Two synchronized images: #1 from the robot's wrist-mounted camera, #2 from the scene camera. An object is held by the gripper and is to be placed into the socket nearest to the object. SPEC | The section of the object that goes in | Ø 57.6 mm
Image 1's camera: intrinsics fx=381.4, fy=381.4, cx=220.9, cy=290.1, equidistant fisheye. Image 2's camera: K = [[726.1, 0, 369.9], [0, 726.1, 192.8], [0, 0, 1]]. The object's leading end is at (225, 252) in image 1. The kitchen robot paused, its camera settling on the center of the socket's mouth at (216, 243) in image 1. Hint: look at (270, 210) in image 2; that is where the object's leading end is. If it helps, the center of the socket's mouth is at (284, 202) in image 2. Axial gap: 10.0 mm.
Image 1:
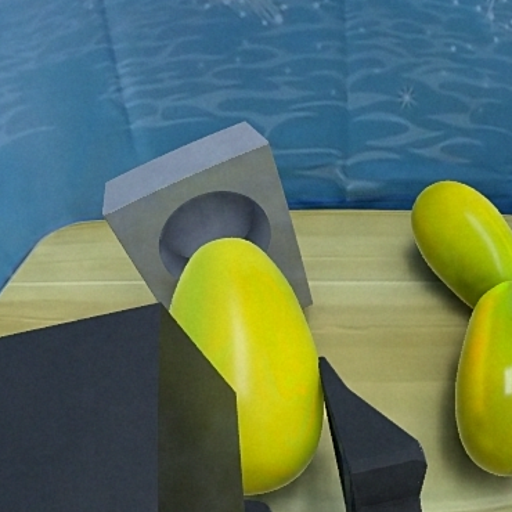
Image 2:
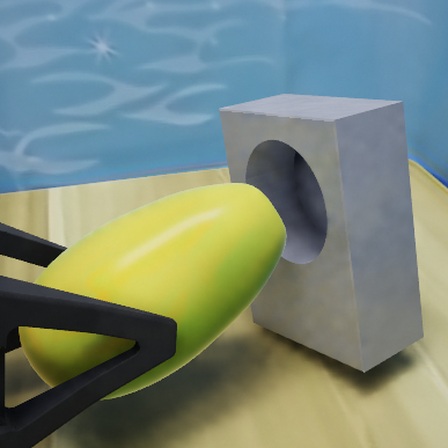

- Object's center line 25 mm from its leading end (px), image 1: (231, 297)
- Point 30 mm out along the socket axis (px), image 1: (230, 277)
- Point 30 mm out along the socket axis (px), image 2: (229, 221)
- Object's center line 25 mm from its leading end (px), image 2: (222, 242)
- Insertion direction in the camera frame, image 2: [0.71, -0.27, 0.65]
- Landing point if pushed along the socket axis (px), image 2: (288, 204)
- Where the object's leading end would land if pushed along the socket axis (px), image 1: (221, 241)
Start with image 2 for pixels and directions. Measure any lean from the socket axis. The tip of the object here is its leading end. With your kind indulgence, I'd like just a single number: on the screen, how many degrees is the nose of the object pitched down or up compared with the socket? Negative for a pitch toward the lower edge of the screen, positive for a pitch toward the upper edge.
+14°
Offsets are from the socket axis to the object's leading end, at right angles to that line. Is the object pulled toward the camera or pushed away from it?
pulled
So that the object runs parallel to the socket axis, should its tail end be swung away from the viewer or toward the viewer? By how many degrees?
Toward, 20 degrees
